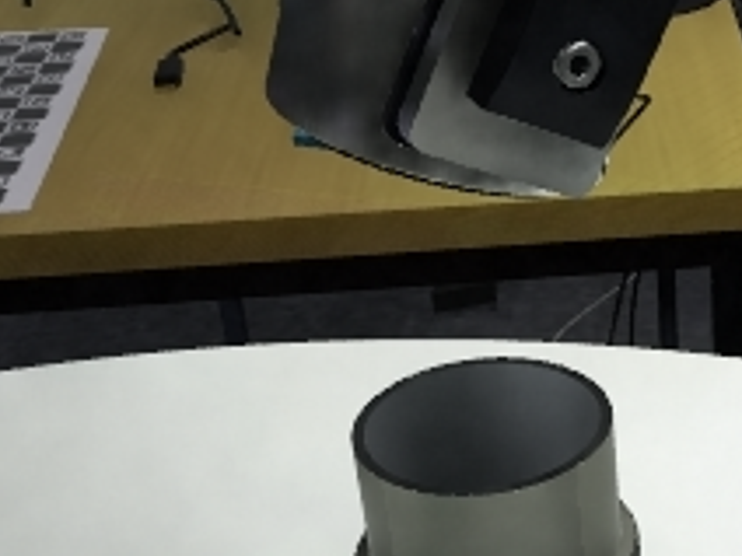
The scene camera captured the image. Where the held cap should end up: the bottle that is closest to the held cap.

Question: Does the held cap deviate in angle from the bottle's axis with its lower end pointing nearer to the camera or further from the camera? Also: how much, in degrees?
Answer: 6 degrees nearer
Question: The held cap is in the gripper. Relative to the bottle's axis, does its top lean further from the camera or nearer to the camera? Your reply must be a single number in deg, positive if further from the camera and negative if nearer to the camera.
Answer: 6
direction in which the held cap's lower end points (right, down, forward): [-0.28, 0.90, 0.34]
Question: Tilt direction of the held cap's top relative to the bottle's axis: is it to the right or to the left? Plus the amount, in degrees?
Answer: 19 degrees right
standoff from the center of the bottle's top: 35.1 mm
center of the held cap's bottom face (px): (434, 141)
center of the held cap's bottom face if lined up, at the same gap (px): (453, 157)
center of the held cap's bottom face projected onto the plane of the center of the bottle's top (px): (465, 401)
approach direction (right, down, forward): [0.03, 0.87, 0.50]
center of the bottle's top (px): (482, 421)
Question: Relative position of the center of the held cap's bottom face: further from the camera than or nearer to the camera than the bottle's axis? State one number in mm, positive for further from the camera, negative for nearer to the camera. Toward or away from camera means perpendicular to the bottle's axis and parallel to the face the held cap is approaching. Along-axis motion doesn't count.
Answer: 5.3
